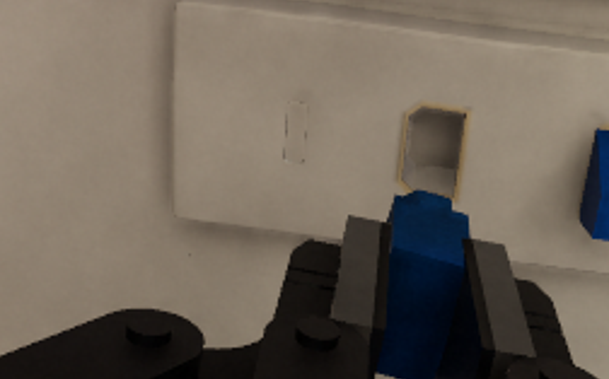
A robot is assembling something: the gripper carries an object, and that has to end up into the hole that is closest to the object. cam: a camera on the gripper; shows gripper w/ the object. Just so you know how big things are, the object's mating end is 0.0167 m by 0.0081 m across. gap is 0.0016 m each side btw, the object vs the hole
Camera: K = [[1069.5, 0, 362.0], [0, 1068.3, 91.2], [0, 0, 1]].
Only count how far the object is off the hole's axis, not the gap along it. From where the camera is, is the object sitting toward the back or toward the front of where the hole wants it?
front
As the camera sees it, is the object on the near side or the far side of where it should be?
the near side
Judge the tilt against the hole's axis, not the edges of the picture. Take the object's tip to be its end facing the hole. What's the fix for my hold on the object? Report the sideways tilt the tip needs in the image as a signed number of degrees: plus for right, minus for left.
2°
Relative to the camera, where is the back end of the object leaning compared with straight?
Toward the camera
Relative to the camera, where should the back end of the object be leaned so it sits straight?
Away from the camera
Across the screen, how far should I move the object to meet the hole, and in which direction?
2.0 mm to the right
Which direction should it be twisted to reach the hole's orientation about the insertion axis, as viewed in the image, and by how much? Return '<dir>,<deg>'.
counterclockwise,11
